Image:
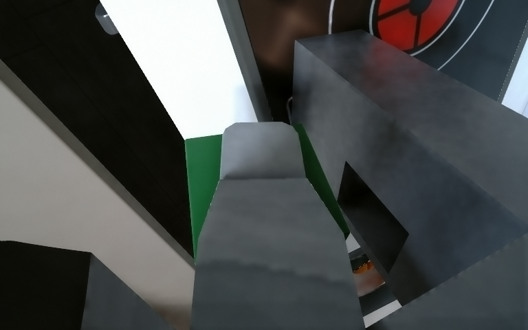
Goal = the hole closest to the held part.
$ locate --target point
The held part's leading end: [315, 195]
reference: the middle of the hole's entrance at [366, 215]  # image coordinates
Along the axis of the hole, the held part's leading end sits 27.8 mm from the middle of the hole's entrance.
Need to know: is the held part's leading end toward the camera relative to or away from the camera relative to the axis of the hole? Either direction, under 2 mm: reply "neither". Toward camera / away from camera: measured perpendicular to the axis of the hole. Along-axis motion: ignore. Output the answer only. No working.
toward

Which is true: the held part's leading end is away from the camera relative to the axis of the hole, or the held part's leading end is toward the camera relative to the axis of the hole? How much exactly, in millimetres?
25 mm toward

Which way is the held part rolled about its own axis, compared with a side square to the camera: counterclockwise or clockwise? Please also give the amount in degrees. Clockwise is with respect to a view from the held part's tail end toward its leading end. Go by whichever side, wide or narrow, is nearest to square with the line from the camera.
31 degrees counterclockwise

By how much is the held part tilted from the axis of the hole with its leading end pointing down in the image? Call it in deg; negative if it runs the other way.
7

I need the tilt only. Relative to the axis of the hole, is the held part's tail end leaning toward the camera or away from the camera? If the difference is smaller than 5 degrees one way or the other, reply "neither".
neither

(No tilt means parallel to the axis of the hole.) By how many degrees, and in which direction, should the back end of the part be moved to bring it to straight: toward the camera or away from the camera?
3°, toward the camera

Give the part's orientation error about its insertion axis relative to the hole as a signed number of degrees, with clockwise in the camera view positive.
9°

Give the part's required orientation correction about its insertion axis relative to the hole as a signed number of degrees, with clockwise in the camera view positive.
-9°

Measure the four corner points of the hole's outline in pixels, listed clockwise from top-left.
[345, 160], [409, 234], [388, 274], [336, 202]

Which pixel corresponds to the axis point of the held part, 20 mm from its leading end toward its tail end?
[252, 206]

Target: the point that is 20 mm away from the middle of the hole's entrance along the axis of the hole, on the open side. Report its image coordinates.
[322, 229]

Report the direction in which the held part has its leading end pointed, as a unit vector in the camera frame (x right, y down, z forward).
[0.97, -0.15, 0.17]

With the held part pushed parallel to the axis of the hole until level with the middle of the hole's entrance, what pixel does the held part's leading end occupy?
[390, 172]
